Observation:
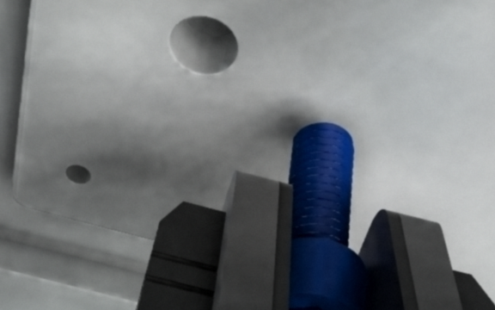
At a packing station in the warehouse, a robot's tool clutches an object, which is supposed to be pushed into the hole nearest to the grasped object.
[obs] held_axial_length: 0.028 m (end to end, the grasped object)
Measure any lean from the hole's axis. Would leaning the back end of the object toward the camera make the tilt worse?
No

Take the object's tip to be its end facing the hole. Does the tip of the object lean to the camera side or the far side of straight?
It leans to the camera side, by 7°.

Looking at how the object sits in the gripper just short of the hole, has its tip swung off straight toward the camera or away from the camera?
Its tip has swung 7° toward the camera.

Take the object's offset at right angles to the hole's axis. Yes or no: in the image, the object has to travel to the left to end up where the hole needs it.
Yes

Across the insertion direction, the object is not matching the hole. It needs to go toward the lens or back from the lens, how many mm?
Toward the lens, 8.0 mm.
